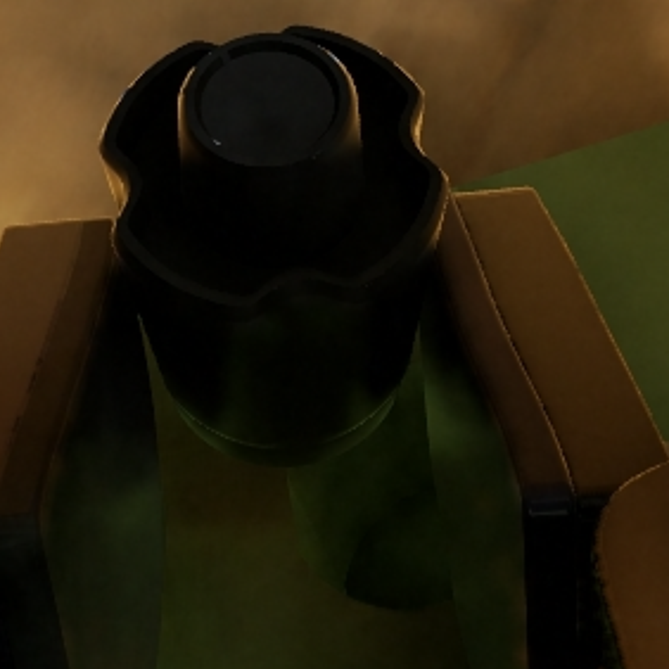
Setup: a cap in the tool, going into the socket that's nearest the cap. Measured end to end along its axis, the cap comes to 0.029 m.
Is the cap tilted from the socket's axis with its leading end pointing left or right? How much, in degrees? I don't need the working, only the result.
left, 10 degrees

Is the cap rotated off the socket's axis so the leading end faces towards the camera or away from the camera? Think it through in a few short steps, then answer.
Leading end at [284, 360]
20 mm back along its center line: [273, 193]
If it were straight, that would be at [187, 156]
The difference has a component of 57.1 px towards the camera
At about 12.39 px/mm, that's 57.1 / 12.39 = 4.6 mm
Its back end leans asin(4.6 / 20) = 13° that way, so its leading end points away from the camera
=> away

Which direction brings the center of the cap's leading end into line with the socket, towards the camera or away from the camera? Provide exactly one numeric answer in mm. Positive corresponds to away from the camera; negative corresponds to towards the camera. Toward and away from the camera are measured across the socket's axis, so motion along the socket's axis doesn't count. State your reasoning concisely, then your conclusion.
Leading end at [284, 360], socket at [426, 475]
Gap along the axis ≈ 13.4 mm
Pushed straight in, it lands at [335, 466]
Its miss has a component of 44.5 px away from the camera
Scale that way ≈ 11.66 px/mm
Offset = 44.5 / 11.66 = 3.8 mm
=> -3.8
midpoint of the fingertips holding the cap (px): [290, 357]
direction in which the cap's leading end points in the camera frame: [0.03, 0.51, 0.86]
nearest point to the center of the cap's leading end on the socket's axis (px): [382, 367]
